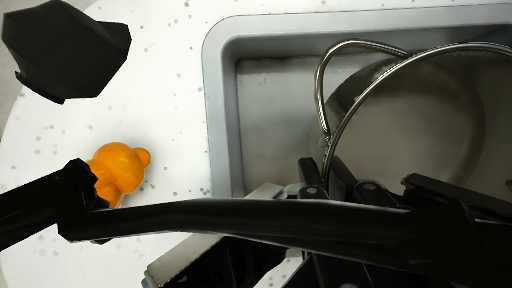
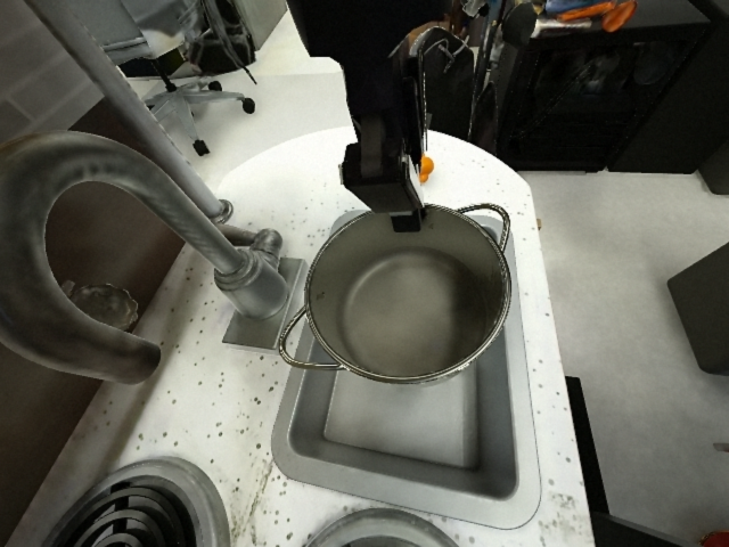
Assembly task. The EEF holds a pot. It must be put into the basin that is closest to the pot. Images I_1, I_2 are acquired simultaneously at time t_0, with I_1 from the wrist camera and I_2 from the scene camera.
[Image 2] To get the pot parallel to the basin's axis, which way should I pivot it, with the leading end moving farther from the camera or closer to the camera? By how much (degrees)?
Farther, 1°

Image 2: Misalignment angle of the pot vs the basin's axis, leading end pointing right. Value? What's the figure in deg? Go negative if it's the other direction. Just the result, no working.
7
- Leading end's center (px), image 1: [387, 141]
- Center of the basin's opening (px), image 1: [375, 139]
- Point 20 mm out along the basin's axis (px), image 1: [388, 143]
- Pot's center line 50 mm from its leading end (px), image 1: [432, 167]
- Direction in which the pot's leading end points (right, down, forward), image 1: [-0.07, -0.29, 0.95]
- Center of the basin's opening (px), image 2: [407, 320]
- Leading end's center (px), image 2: [409, 314]
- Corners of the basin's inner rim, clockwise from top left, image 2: [345, 217], [497, 225], [520, 505], [283, 453]
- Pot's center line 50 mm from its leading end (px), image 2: [401, 284]
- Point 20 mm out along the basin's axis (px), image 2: [408, 311]
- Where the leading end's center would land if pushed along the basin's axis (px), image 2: [408, 321]
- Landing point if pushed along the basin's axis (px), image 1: [377, 137]

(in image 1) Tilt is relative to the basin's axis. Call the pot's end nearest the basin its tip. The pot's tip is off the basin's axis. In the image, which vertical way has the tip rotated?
Up

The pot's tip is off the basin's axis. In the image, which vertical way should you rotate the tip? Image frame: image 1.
Down
